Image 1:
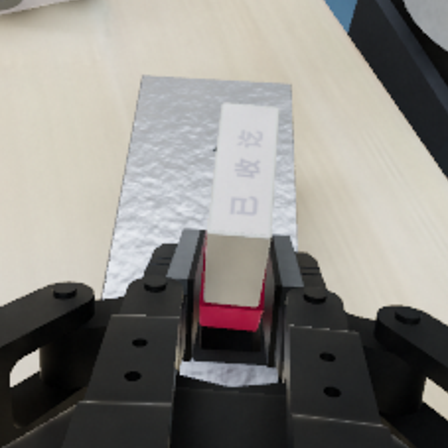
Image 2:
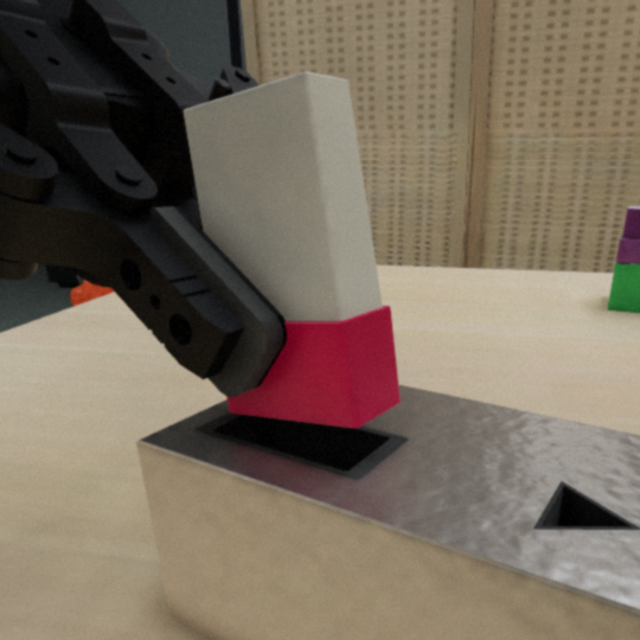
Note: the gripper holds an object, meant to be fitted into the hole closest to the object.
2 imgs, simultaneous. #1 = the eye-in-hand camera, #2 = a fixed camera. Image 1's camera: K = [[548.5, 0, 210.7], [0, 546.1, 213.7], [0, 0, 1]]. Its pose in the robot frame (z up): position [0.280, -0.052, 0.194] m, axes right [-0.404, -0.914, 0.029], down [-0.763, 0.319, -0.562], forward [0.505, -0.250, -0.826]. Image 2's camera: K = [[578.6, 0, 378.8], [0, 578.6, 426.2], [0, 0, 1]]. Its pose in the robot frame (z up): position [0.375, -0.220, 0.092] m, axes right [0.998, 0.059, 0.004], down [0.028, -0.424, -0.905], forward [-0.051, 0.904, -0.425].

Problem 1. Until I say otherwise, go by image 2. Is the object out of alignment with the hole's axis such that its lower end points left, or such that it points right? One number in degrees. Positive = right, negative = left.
6
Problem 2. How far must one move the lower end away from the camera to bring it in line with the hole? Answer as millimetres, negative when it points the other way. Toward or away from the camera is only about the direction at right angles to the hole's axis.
2.4
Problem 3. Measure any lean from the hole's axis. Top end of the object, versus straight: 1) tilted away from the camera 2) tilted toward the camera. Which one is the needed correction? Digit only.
2
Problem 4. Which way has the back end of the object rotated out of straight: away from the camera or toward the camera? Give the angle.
Away from the camera, 6°
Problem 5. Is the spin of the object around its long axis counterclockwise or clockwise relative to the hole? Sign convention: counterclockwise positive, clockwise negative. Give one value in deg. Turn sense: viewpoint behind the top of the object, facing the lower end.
-3
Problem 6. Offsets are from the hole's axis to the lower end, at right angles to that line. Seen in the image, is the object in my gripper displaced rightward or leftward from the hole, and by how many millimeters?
Rightward, 3.3 mm
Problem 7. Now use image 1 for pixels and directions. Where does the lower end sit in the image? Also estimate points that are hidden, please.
(233,270)
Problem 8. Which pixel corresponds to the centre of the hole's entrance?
(232,292)
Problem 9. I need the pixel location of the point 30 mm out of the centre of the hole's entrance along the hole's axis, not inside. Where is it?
(238,245)
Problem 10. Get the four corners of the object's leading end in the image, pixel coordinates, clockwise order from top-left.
(212,214), (264,219), (257,331), (199,325)
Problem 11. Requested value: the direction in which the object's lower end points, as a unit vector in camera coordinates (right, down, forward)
[0.00, 0.44, 0.90]
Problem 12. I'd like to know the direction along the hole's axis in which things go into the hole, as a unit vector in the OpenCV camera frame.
[-0.03, 0.56, 0.83]
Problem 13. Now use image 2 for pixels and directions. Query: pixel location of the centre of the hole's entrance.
(300,434)
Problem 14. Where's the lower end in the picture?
(312,408)
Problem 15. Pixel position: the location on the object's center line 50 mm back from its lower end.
(275,177)
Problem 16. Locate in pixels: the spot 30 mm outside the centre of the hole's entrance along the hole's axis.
(292,311)
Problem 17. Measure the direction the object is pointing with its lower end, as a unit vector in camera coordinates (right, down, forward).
[0.11, 0.93, 0.34]
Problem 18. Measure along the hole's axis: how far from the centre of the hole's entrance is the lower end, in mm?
7.7 mm
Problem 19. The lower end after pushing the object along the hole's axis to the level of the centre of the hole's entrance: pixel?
(314,437)
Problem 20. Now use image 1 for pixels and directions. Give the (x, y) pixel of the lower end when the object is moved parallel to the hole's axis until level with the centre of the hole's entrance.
(232,281)
